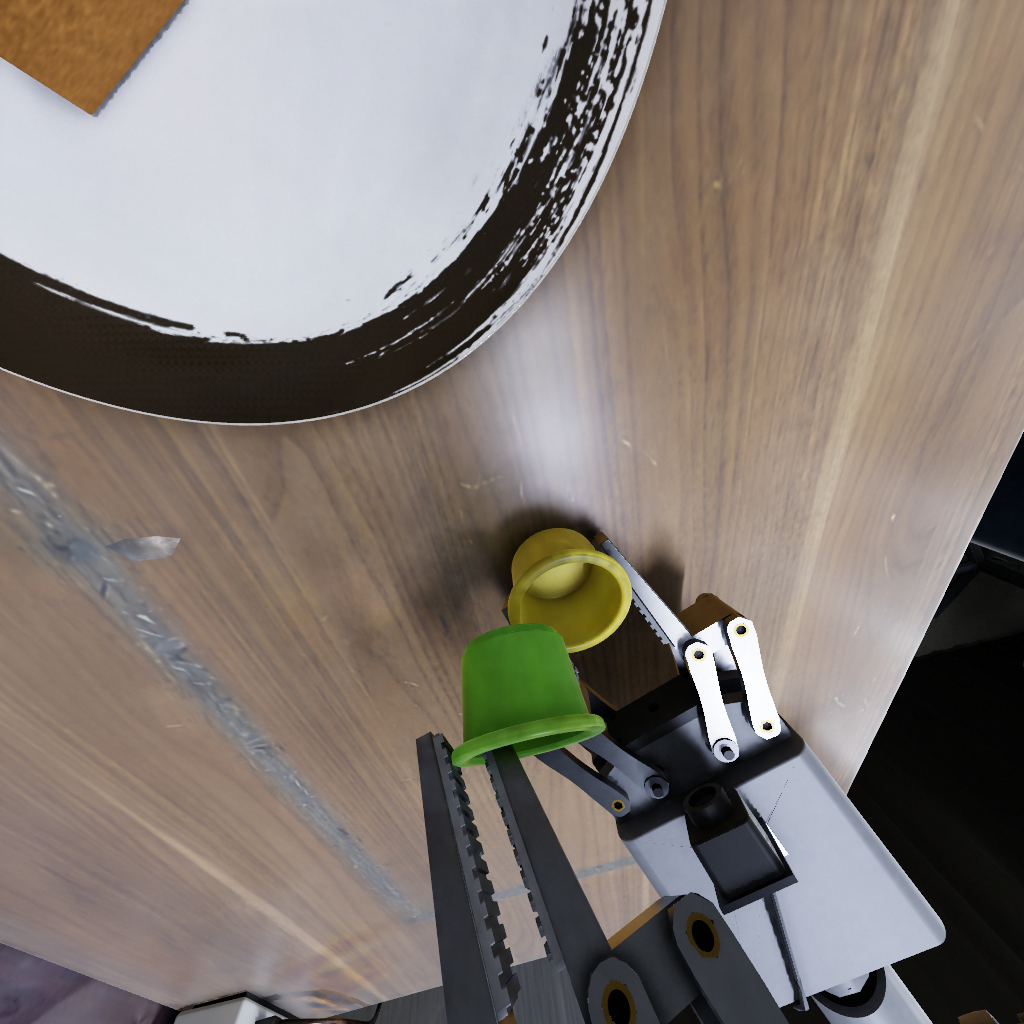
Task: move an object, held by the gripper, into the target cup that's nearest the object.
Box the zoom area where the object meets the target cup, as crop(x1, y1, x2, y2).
crop(290, 460, 650, 820)
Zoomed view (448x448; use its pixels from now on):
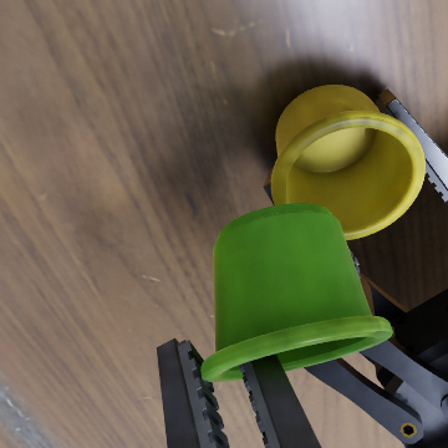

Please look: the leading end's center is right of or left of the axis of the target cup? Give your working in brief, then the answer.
Leading end at (275, 228), target cup at (350, 183)
Gap along the axis ≈ 13.1 mm
Pushed straight in, it lands at (270, 198)
Its miss has a component of 81.1 px left
Scale that way ≈ 2.91 px/mm
Offset = 81.1 / 2.91 = 27.9 mm
So: left

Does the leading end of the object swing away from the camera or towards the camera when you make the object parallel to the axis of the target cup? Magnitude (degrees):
24 degrees away
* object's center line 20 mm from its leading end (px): (288, 298)
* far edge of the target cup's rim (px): (361, 229)
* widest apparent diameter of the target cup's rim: 131 px
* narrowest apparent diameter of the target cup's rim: 99 px
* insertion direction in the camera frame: [-0.13, -0.42, 0.90]
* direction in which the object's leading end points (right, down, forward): [-0.18, -0.74, 0.65]
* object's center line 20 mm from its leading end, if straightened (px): (285, 285)
